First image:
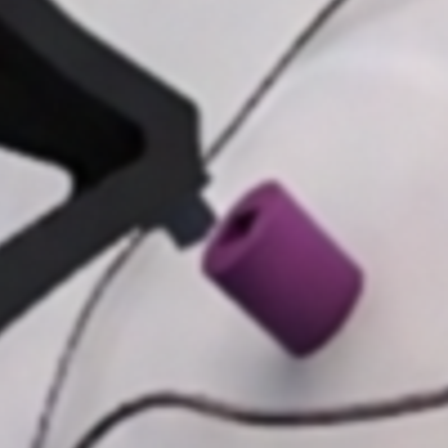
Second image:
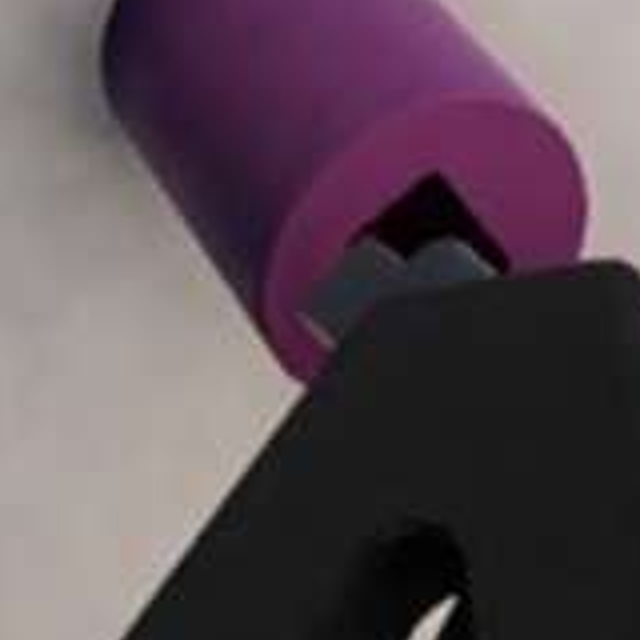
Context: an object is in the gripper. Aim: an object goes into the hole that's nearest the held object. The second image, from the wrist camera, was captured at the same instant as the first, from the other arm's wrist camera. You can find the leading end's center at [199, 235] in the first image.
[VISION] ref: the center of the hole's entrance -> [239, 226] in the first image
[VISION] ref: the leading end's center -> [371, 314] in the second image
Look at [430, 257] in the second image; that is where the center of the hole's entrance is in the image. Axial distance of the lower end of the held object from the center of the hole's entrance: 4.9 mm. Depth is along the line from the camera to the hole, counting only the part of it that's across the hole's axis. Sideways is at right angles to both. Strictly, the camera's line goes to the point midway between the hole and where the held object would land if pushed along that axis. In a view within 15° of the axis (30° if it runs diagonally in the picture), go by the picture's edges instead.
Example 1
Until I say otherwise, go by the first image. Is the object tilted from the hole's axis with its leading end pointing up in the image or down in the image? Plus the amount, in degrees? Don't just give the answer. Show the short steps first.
Leading end at [199, 235]
10 mm back along its center line: [169, 194]
If it were straight, that would be at [165, 201]
The difference has a component of 7.8 px up in the image
At about 6.11 px/mm, that's 7.8 / 6.11 = 1.3 mm
Its rear end leans asin(1.3 / 10) = 7° that way, so its leading end points down in the image
=> down, 7°

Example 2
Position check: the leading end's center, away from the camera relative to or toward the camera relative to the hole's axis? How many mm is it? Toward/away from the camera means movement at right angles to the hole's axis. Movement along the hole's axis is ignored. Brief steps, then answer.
The first image: leading end at [199, 235], hole at [239, 226]
The second image: leading end at [371, 314], hole at [430, 257]
Let g be the gap along the axis, d the offset away from the first image's camera, and s the offset downward in the first image
s ≈ 5.8 mm
In the first image it looks 5.0 mm out along the axis: 0.92 g + 0.39 d = 5.0
In the second image it looks 0.3 mm out along the axis: 0.69 g - 0.62 d - 0.38 s = 0.3
Solving: g = 4.9 mm, d = 1.4 mm
=> away, 1.4 mm

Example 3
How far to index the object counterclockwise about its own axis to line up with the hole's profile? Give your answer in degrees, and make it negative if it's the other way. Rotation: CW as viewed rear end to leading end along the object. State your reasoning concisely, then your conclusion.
Across its leading end, its midline runs from [192, 246] to [207, 224]
Matched to the hole, that would run from [191, 246] to [207, 224]
So it's rolled about 1° counterclockwise
=> -1
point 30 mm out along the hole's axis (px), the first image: [137, 120]
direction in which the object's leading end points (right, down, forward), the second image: [-0.55, -0.29, 0.78]
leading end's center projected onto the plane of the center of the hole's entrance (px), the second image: [334, 263]
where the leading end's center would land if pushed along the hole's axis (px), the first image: [216, 251]
